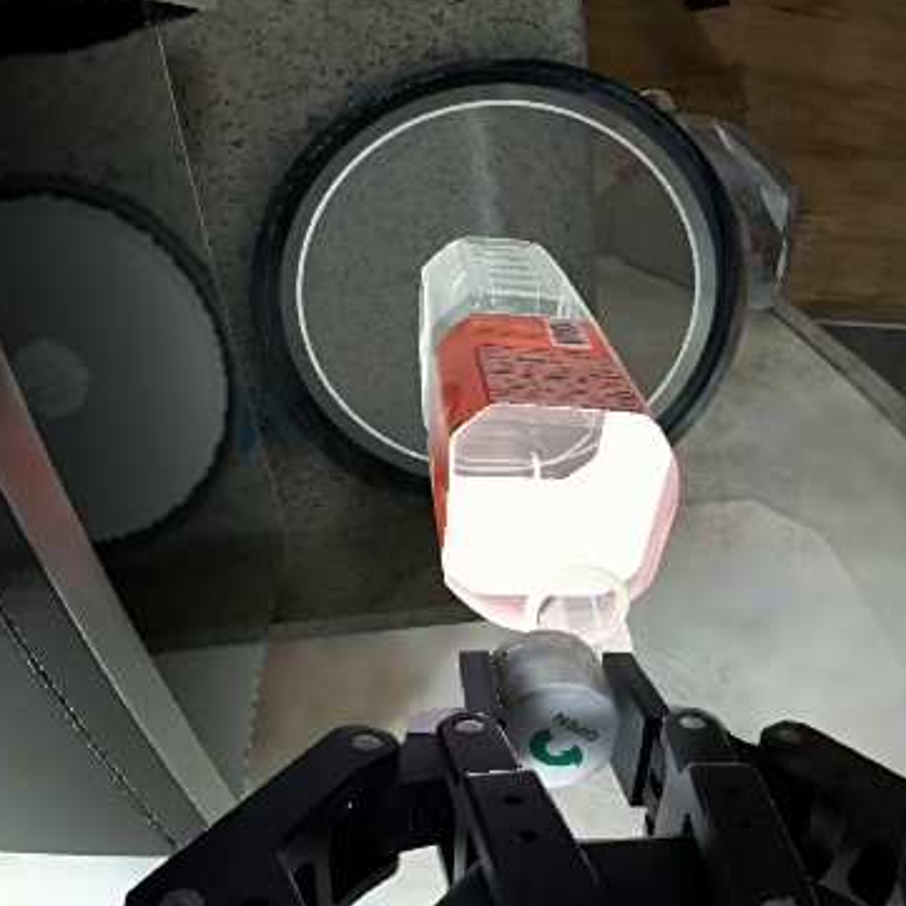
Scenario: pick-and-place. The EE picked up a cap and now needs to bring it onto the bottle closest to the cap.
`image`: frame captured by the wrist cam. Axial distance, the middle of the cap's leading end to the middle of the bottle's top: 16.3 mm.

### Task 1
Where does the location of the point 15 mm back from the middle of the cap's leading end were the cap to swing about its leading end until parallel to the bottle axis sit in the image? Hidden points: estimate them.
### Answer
[548, 731]
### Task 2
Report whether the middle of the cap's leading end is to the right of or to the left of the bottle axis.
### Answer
left
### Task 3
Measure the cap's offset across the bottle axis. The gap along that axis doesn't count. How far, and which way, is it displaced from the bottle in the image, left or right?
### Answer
15 mm left
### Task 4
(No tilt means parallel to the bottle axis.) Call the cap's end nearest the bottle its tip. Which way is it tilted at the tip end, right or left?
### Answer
left
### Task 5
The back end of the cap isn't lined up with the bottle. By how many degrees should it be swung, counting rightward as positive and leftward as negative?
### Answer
-3.2°
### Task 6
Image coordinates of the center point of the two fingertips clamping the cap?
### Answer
[542, 688]
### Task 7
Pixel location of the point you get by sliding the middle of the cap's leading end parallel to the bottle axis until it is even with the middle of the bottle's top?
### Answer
[531, 636]
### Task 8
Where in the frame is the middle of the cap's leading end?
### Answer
[540, 683]
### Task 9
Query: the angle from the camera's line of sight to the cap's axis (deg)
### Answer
34.4
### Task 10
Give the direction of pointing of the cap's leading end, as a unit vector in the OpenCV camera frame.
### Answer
[0.00, -0.48, 0.88]
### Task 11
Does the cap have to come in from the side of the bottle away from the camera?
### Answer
No
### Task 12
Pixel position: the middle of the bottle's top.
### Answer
[592, 661]
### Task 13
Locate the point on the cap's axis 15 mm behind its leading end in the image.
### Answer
[549, 718]
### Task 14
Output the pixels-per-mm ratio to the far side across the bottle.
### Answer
2.3
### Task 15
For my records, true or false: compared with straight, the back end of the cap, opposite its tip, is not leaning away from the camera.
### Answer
True
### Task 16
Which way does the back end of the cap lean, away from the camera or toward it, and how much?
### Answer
Toward the camera, 16.2 degrees.
